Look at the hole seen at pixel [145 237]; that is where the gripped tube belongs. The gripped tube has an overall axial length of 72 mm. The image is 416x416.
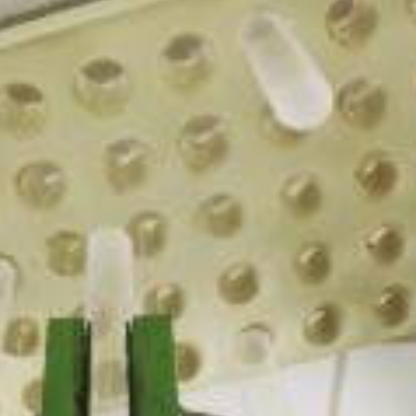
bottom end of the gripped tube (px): [109, 247]
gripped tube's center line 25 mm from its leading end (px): [109, 299]
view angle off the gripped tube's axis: 27 degrees
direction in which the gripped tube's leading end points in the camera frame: [-0.02, -0.43, 0.90]
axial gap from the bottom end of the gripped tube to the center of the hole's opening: 11.4 mm
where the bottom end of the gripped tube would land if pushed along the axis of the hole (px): [109, 226]
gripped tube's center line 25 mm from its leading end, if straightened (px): [110, 301]

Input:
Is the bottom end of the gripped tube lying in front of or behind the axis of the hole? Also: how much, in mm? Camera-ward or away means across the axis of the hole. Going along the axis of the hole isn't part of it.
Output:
in front, 3.7 mm

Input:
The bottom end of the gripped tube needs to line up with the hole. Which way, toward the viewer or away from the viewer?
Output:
away
